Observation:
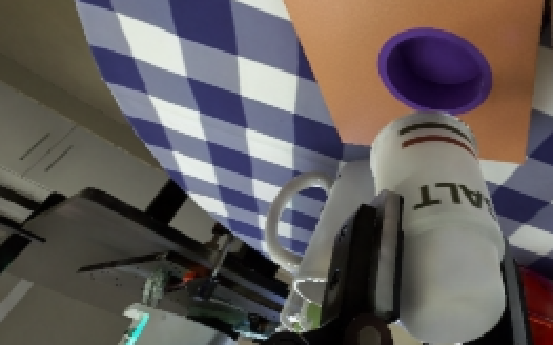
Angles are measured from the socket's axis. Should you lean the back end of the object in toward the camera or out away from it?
away
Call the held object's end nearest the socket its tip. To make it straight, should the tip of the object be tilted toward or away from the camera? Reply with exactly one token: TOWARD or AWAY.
TOWARD
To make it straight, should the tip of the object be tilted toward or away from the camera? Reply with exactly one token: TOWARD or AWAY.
TOWARD
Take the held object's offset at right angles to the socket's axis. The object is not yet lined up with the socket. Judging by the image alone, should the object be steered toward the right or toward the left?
Toward the left
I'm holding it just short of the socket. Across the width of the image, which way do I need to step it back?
To the left.
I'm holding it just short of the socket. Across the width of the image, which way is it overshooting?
To the right.
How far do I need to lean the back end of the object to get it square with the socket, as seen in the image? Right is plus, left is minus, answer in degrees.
-16°
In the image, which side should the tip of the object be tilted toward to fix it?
Right
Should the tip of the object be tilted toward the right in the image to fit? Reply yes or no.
yes
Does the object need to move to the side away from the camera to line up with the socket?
No
